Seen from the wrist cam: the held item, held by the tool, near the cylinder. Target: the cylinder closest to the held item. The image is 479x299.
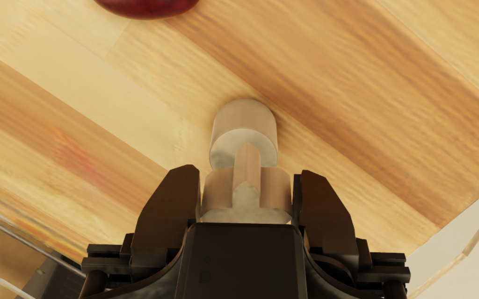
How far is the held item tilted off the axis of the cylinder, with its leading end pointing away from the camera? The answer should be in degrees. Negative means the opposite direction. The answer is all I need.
-6
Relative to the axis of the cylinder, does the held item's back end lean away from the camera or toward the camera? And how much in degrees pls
away, 6°
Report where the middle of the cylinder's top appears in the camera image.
[243, 158]
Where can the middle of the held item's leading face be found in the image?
[247, 177]
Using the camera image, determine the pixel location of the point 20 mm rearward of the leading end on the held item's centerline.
[246, 210]
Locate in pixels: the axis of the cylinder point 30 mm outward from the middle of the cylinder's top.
[241, 198]
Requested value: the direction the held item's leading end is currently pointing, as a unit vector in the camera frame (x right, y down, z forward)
[0.04, -0.57, 0.82]
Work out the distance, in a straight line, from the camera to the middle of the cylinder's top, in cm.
23.1 cm
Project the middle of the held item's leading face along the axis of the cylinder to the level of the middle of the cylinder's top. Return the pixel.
[248, 159]
